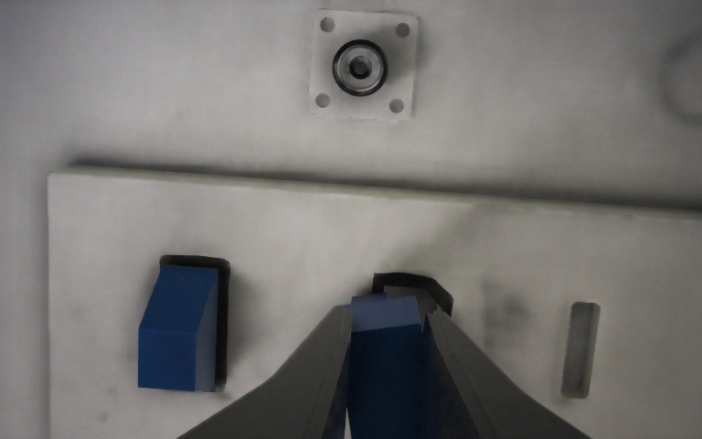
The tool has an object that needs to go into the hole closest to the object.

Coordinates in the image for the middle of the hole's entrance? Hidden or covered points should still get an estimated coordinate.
(409, 340)
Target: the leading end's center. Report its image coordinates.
(385, 343)
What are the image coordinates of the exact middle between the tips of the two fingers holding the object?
(382, 328)
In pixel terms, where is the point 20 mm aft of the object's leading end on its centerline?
(387, 387)
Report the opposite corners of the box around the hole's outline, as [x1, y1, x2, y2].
[376, 285, 441, 391]
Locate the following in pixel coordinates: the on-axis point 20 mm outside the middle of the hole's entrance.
(414, 388)
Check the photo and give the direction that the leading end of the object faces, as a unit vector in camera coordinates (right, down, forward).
[0.03, -0.17, 0.99]
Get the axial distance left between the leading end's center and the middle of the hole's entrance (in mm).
1.9 mm
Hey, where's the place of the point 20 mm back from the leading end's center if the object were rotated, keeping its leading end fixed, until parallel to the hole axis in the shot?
(386, 393)
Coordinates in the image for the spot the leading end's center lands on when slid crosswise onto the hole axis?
(409, 344)
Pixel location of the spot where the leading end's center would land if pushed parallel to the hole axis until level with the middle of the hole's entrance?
(385, 339)
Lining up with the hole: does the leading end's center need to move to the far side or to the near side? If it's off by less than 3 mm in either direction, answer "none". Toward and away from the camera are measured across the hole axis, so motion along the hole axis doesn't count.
none
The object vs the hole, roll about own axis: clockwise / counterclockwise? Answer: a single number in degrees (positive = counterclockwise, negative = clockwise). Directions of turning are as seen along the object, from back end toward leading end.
12
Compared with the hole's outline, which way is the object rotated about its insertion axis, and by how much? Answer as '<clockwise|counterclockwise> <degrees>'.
counterclockwise 12
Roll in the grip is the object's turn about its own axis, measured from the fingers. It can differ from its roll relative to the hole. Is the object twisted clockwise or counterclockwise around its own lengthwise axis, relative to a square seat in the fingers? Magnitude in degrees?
counterclockwise, 11 degrees
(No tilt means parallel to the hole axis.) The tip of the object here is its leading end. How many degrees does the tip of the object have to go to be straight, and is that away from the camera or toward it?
2°, toward the camera
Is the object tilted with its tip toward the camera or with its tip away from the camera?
It's tilted 2° with its tip away from the camera.
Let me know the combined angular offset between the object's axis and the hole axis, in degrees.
2 degrees
